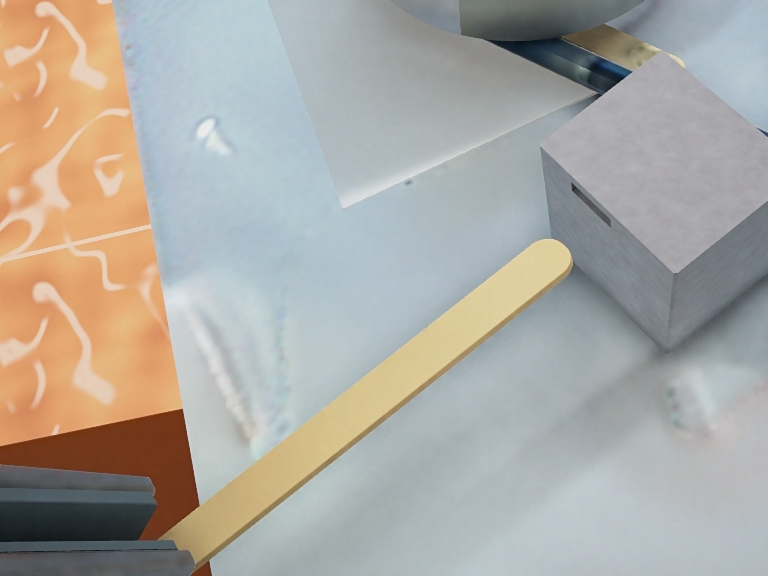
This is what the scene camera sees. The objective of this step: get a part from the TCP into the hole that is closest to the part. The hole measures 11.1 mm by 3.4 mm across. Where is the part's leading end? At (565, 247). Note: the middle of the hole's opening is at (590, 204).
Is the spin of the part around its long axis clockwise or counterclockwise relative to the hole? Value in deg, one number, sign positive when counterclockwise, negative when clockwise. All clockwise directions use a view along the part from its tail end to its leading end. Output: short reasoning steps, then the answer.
Across its leading end, its midline runs from (552, 236) to (577, 258)
Matched to the hole, that would run from (551, 234) to (578, 261)
So it's rolled about 14° counterclockwise
=> 14
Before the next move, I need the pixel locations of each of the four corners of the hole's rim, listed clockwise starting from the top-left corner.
(571, 181), (610, 219), (610, 228), (571, 190)
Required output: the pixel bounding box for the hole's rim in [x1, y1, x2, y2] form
[571, 181, 610, 228]
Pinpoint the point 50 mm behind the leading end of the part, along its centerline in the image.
(355, 413)
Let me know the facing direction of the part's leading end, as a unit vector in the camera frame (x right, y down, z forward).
[0.79, -0.61, 0.08]
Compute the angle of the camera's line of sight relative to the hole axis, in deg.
73 degrees
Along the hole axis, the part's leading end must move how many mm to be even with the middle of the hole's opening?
9.3 mm
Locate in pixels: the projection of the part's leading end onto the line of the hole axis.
(553, 234)
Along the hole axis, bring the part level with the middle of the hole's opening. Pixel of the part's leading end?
(603, 217)
